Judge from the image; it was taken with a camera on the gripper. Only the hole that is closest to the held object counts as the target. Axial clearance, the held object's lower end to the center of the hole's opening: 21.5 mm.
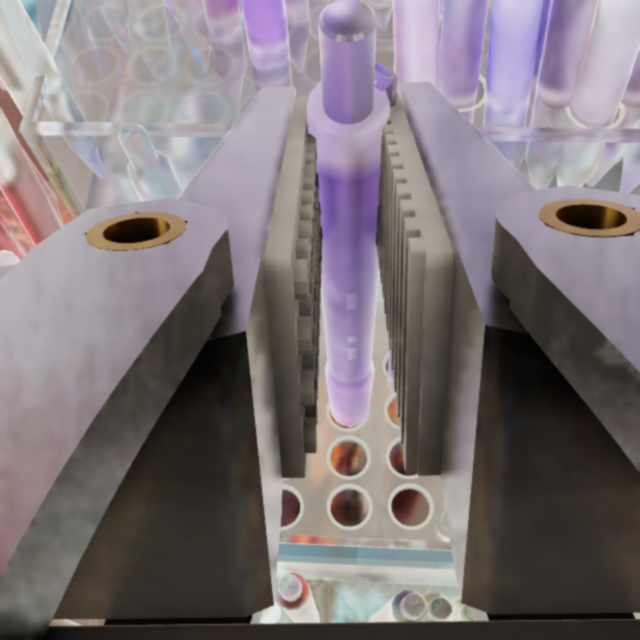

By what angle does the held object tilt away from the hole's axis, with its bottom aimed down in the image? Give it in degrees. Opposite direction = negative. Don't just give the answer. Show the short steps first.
Bottom at (350, 424)
50 mm back along its center line: (349, 360)
If it were straight, that would be at (349, 360)
The difference has a component of 0.1 px down in the image
At about 4.21 px/mm, that's 0.1 / 4.21 = 0.0 mm
Its top leans asin(0.0 / 50) = 0° that way
=> 0
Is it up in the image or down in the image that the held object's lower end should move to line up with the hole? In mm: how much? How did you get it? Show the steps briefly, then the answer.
Bottom at (350, 424), hole at (348, 457)
Gap along the axis ≈ 21.5 mm
Pushed straight in, it lands at (350, 444)
Its miss has a component of 12.8 px up in the image
Scale that way ≈ 3.18 px/mm
Offset = 12.8 / 3.18 = 4.0 mm
=> down, 4.0 mm
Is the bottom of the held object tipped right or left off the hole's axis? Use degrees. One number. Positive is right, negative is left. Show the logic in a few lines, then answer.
Bottom at (350, 424)
50 mm back along its center line: (349, 360)
If it were straight, that would be at (349, 360)
The difference has a component of 0.4 px left
At about 4.51 px/mm, that's 0.4 / 4.51 = 0.1 mm
Its top leans asin(0.1 / 50) = 0° that way
=> 0
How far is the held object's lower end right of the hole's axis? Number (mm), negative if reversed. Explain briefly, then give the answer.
Bottom at (350, 424), hole at (348, 457)
Gap along the axis ≈ 21.5 mm
Pushed straight in, it lands at (350, 444)
Its miss has a component of 1.6 px right
Scale that way ≈ 3.23 px/mm
Offset = 1.6 / 3.23 = 0.5 mm
=> 0.5
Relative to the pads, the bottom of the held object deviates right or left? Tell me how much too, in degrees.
0°
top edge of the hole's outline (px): (348, 438)
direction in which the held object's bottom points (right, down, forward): [0.04, 0.42, 0.91]
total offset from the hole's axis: 4.1 mm
